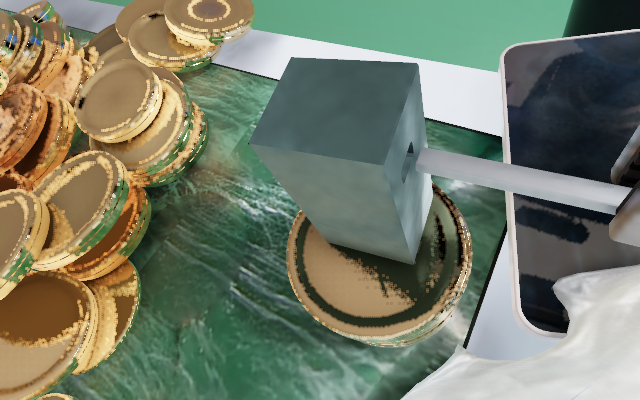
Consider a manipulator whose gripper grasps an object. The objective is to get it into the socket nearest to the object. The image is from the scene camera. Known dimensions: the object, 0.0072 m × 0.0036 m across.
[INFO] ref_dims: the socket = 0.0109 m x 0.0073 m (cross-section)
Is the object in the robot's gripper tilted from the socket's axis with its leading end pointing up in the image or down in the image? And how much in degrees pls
up, 3°
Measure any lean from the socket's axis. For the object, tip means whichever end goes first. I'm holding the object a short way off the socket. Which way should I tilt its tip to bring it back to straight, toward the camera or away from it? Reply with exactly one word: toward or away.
away
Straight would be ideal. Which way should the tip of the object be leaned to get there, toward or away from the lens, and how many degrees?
Away from the lens, 3°
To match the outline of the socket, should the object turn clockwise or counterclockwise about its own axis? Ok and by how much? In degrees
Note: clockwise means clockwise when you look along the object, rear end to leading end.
counterclockwise, 12°
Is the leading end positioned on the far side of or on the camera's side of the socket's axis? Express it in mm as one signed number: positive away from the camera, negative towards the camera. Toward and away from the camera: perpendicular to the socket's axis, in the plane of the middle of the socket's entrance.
4.3
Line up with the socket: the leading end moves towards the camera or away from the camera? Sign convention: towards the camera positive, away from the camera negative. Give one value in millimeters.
4.3
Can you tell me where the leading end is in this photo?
(418, 158)
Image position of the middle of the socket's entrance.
(407, 162)
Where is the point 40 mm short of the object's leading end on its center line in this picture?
(580, 192)
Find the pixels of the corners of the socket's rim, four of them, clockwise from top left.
(411, 138), (414, 153), (403, 186), (400, 172)
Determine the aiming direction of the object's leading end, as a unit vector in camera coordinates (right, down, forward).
[-0.90, -0.25, 0.37]
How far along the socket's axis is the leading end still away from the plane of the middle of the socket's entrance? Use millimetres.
1.8 mm
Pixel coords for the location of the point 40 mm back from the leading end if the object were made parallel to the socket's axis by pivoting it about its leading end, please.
(584, 183)
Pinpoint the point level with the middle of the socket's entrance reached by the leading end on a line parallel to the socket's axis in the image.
(412, 157)
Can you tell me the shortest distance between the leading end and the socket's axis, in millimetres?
4.5 mm
